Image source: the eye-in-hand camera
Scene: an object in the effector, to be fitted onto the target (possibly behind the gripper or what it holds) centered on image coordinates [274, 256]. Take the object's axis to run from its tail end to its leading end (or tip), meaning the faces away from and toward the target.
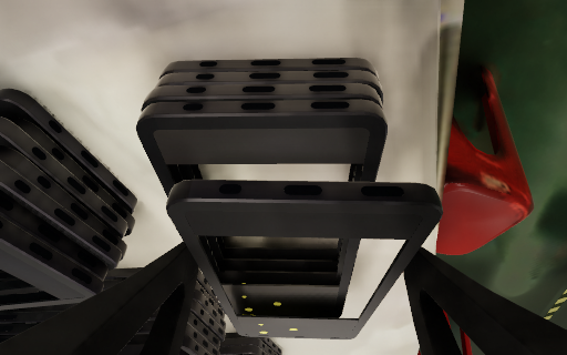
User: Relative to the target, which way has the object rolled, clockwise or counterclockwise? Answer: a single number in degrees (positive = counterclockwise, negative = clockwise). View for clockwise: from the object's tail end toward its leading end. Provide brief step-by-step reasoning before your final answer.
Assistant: Across its leading end, its midline runs from [217, 282] to [380, 286]
Matched to the target, that would run from [218, 283] to [380, 286]
So it's rolled about 1° clockwise
Final answer: -1
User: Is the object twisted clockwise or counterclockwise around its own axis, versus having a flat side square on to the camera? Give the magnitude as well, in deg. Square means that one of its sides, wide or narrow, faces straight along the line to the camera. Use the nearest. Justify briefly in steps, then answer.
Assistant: Across its leading end, its midline runs from [217, 282] to [380, 286]
Square to the camera, that would run from [218, 283] to [380, 286]
So it's rolled about 1° clockwise
Final answer: Clockwise, 1°
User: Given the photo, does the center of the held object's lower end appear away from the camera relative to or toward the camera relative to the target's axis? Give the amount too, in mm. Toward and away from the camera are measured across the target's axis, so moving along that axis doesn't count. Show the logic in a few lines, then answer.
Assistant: Leading end at [298, 284], target at [274, 256]
Gap along the axis ≈ 9.1 mm
Pushed straight on, it lands at [298, 266]
Its miss has a component of 8.8 px away from the camera
Scale that way ≈ 1.01 px/mm
Offset = 8.8 / 1.01 = 8.7 mm
Final answer: Away, 8.7 mm
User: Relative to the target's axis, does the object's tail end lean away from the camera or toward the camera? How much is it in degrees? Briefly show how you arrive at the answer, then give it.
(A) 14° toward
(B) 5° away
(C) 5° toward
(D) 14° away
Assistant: If it were straight, the object would be seen about 66° from end-on
It's seen about 71° from end-on
Its tail end leans 71 - 66 = 5° away from the camera, so its leading end points toward the camera
Final answer: B
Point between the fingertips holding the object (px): [300, 255]
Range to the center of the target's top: 15.6 cm
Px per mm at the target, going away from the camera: 1.1
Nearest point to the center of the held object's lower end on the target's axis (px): [273, 275]
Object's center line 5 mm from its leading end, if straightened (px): [298, 295]
